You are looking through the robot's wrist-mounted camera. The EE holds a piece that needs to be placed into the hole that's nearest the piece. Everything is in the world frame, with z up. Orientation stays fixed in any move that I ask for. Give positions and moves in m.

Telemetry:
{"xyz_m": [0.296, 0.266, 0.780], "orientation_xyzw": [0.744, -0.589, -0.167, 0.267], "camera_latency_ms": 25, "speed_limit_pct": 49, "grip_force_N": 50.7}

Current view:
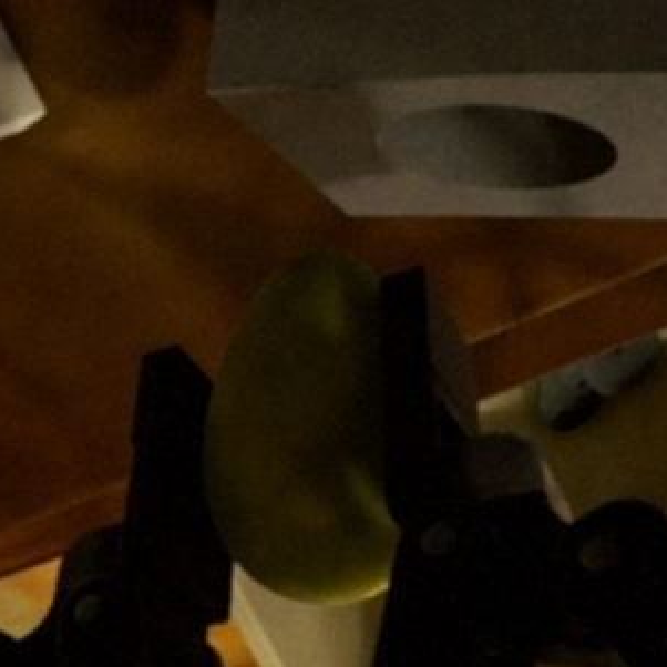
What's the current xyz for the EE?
[0.296, 0.266, 0.780]
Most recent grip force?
50.7 N
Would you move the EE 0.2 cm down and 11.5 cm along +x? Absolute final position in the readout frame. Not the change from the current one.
[0.411, 0.266, 0.778]
